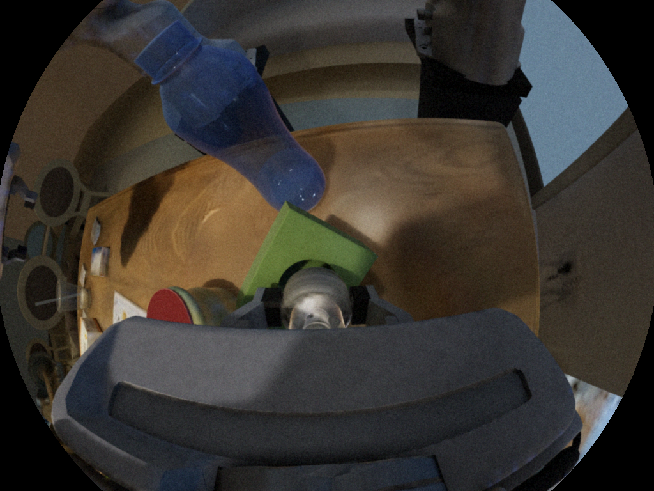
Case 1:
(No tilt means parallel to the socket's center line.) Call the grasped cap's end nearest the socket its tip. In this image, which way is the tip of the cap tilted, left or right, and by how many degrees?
Right, 11 degrees

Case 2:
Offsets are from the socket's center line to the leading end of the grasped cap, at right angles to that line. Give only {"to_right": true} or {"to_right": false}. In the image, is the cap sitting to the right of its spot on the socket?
{"to_right": true}

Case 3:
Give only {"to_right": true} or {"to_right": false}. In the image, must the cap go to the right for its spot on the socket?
{"to_right": false}

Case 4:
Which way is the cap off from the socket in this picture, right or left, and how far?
Right, 2.4 mm

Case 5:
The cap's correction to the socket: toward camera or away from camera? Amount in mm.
Away from camera, 1.7 mm.

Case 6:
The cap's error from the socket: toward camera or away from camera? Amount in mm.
Toward camera, 1.7 mm.

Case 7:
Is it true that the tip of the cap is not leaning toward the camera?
Yes
